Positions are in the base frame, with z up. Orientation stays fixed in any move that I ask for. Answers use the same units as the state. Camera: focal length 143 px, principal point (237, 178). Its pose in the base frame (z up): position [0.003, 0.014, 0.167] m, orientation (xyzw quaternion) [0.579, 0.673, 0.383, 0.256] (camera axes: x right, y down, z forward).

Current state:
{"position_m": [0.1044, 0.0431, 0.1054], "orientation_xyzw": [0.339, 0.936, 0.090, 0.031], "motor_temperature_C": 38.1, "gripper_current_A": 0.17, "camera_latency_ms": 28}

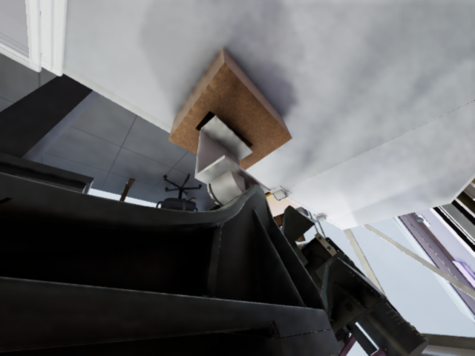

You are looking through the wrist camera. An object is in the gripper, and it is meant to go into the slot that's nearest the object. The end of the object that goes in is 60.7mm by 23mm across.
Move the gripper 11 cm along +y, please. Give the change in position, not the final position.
[0.0000, 0.1100, 0.0000]
